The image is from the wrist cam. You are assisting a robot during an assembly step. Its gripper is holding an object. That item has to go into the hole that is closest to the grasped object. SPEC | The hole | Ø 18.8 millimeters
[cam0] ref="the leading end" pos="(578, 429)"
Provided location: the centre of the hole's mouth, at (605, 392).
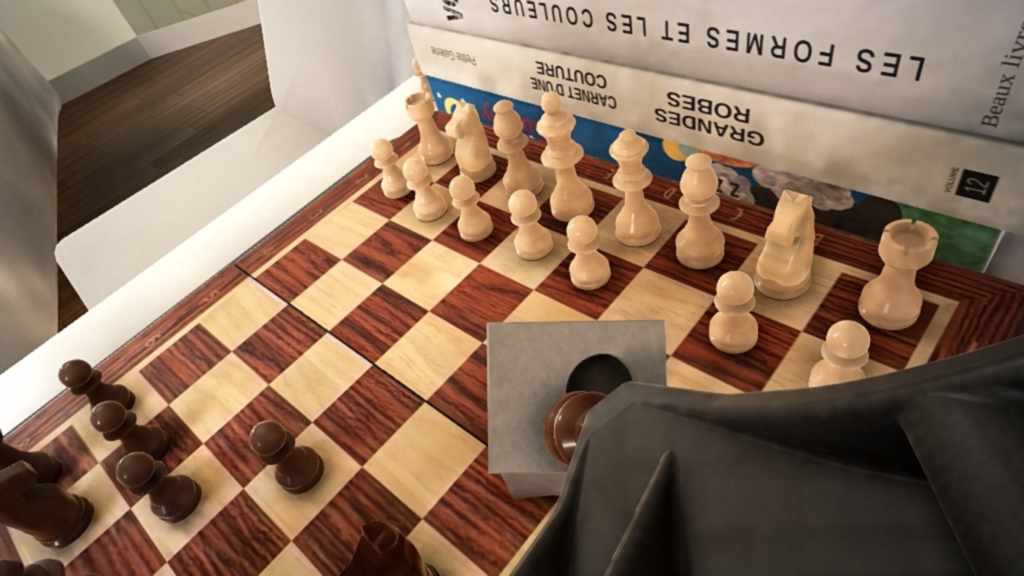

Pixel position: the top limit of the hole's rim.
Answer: (604, 353)

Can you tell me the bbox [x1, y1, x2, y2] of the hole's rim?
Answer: [566, 353, 644, 432]

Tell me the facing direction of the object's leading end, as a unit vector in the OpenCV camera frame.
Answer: [-0.33, 0.12, 0.93]

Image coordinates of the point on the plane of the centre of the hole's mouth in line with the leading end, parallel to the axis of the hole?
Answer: (576, 425)

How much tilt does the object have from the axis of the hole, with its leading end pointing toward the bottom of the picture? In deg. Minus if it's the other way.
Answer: 3

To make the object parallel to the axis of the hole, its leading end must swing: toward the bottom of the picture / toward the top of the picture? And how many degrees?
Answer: Up, 3°

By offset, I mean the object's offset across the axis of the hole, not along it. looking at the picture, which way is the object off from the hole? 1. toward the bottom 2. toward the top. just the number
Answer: 1

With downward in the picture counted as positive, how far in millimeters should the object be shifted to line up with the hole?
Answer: -7.7 mm

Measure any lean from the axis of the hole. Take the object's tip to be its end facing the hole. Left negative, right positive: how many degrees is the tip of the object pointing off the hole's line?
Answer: -21°

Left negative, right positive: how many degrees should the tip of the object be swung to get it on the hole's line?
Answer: 21°

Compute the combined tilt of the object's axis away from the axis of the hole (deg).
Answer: 21°
